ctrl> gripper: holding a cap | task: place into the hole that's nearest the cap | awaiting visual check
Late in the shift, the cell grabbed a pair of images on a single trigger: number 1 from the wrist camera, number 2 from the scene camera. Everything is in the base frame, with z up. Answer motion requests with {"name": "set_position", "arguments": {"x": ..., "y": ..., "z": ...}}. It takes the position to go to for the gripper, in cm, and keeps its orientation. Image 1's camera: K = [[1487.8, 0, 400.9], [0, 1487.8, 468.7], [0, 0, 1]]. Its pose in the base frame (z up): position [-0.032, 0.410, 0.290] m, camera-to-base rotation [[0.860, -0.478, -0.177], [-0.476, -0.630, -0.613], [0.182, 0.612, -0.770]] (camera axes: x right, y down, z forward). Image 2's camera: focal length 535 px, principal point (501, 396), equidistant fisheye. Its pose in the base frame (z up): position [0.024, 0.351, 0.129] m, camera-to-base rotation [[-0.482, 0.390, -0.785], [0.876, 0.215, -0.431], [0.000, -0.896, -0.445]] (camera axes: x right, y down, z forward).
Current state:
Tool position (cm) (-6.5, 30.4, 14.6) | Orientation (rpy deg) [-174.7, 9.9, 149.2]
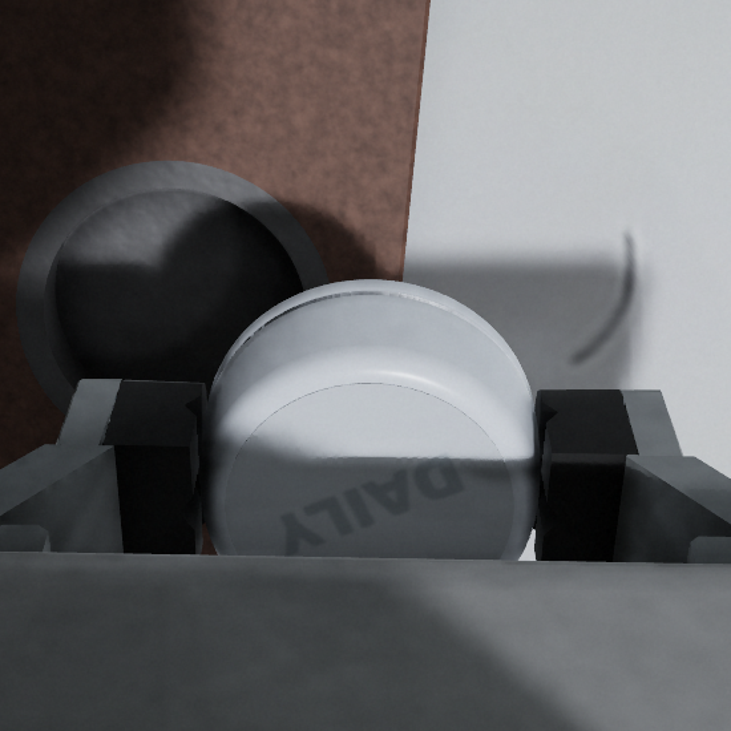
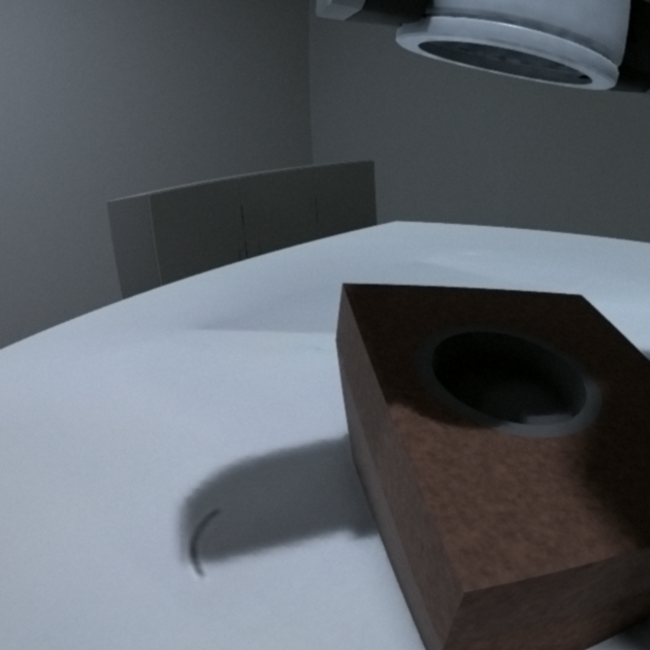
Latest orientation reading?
[-174.7, 9.9, 149.2]

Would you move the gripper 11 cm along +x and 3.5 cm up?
{"name": "set_position", "arguments": {"x": 4.5, "y": 30.4, "z": 18.1}}
